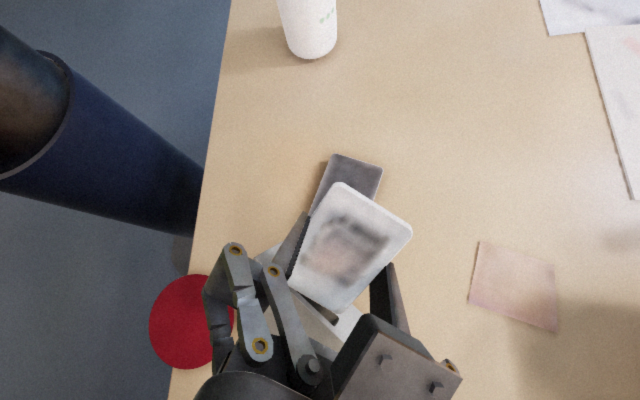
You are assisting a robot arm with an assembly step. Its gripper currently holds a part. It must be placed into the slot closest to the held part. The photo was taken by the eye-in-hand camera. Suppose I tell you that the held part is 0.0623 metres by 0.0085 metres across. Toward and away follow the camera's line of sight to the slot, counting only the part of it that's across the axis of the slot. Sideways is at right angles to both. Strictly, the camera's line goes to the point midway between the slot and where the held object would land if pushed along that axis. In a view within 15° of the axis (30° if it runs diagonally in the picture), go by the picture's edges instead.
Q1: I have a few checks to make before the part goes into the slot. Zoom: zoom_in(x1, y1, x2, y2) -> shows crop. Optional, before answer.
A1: zoom_in(240, 180, 440, 380)
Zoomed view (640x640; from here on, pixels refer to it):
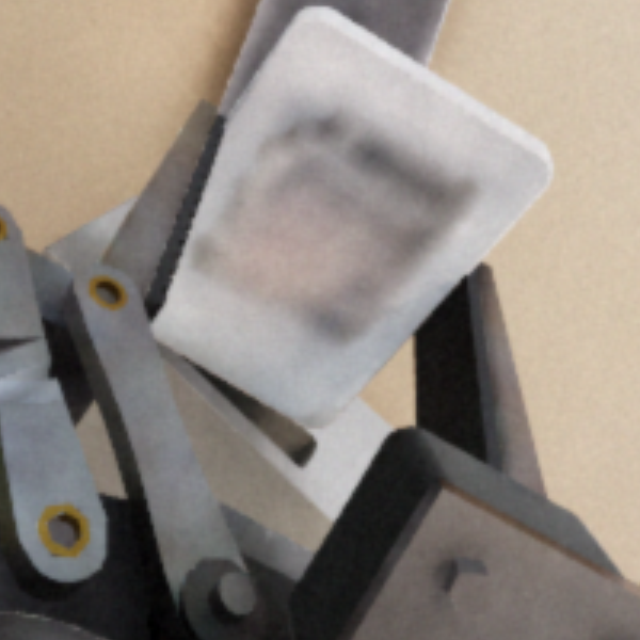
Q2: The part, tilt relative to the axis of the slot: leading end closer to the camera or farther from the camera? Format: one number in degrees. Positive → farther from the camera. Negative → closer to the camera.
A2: -1
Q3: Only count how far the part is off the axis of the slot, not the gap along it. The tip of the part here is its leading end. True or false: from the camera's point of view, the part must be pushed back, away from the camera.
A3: True
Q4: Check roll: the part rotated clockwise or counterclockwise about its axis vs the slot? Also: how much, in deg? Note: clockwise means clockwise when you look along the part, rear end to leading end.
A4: Counterclockwise, 19°
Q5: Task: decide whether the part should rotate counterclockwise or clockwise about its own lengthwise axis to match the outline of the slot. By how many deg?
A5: Clockwise, 19°
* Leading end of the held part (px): (215, 363)
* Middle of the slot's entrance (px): (215, 365)
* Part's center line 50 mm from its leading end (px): (324, 224)
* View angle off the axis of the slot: 49°
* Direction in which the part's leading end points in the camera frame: [-0.51, 0.76, 0.41]
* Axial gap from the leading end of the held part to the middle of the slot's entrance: 9.2 mm
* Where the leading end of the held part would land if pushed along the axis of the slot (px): (197, 386)
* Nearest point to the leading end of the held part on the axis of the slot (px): (232, 343)
